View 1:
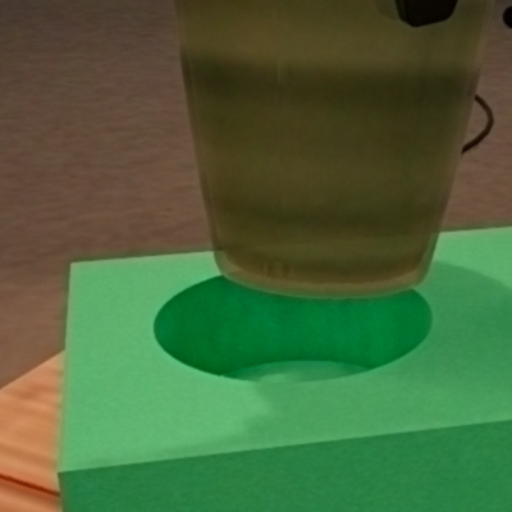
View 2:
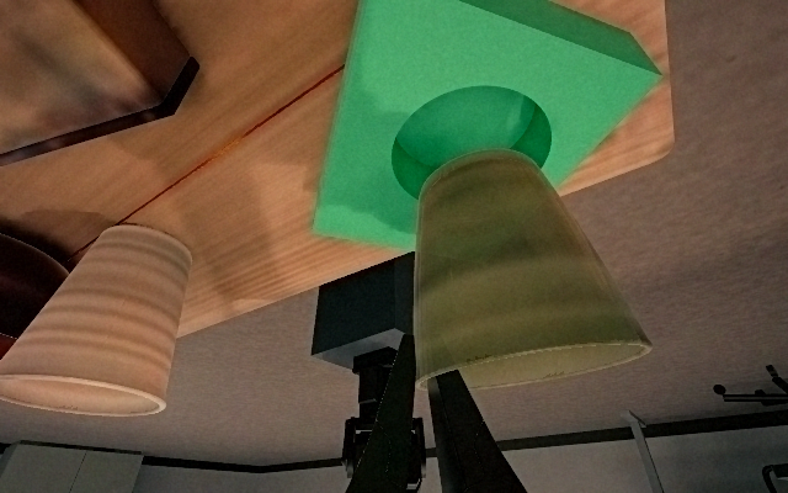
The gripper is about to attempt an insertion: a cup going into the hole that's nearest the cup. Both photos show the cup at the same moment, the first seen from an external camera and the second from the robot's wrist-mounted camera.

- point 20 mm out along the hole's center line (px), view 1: [291, 243]
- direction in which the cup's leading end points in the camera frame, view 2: [-0.11, -0.88, 0.46]

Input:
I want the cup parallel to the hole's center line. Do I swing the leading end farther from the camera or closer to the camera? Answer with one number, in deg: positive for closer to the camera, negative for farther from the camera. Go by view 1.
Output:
-9
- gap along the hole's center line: 8.1 mm
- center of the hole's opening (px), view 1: [294, 316]
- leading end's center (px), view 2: [476, 187]

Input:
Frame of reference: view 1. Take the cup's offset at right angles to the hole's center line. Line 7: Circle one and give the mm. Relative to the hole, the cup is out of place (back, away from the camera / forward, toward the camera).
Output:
Back, away from the camera, 8.2 mm
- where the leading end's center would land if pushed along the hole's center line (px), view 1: [322, 302]
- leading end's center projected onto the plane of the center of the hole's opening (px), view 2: [474, 174]
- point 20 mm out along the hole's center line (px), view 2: [475, 190]
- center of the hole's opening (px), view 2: [469, 158]
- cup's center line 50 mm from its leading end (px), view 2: [503, 289]

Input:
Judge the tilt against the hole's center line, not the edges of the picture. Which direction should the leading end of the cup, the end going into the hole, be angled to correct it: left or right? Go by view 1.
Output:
right

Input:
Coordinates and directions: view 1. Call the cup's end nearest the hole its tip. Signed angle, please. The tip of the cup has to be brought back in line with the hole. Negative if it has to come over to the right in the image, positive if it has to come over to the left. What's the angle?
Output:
-4°

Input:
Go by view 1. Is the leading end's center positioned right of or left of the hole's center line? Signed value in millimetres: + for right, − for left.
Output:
7.4

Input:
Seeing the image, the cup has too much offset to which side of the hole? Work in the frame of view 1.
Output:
The right
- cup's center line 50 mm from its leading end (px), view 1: [330, 76]
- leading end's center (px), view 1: [322, 273]
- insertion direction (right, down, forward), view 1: [0.00, 0.91, 0.42]
